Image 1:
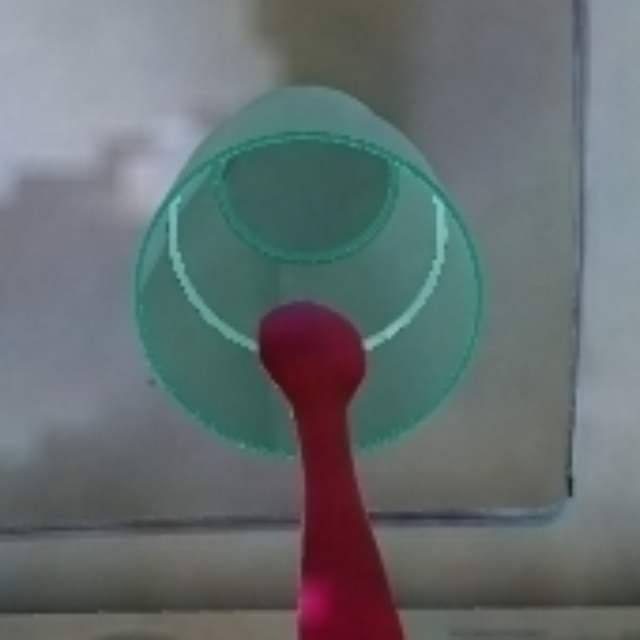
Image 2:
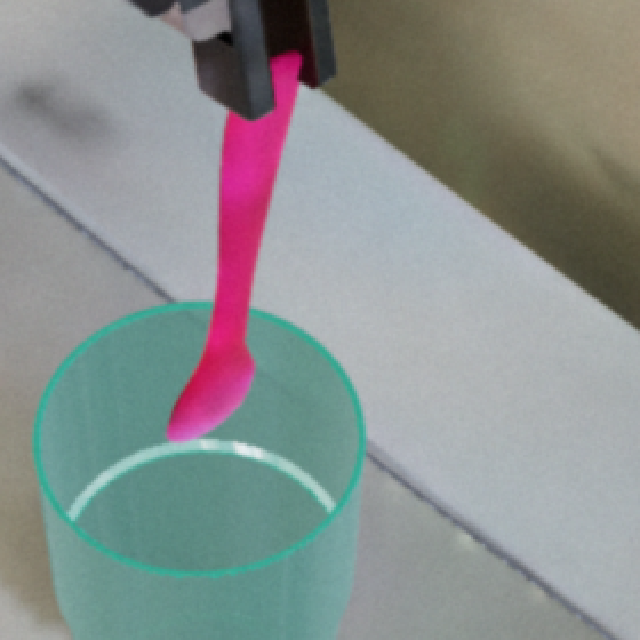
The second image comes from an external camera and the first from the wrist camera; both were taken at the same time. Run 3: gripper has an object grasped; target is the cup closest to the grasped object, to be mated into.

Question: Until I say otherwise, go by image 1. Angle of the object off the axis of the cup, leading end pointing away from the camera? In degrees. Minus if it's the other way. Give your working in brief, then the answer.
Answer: If it were straight, the object would be seen about 19° from end-on
It's seen about 26° from end-on
Its tail end leans 26 - 19 = 7° farther from the camera, so its leading end points closer to the camera
So: -7
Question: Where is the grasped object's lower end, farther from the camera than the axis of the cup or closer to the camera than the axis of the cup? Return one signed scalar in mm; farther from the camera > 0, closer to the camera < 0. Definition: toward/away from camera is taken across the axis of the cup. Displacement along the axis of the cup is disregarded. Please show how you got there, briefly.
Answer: Image 1: leading end at (307, 304), cup at (308, 303)
Image 2: leading end at (198, 433), cup at (199, 435)
Let g be the gap along the axis, d the offset away from image 1's camera, and s the offset to the right in image 1
s ≈ -0.1 mm
In image 1 it looks 0.3 mm out along the axis: 0.33 g + 0.94 d = 0.3
In image 2 it looks 0.5 mm out along the axis: 0.56 g - 0.63 d + 0.54 s = 0.5
Solving: g = 1.0 mm, d = 0.0 mm
So: 0.0
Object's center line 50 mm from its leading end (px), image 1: (321, 409)
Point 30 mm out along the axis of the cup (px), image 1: (307, 347)
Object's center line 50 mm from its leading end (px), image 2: (219, 330)
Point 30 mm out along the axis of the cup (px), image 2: (196, 369)
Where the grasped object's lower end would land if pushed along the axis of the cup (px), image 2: (198, 435)
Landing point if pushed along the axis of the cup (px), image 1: (307, 303)
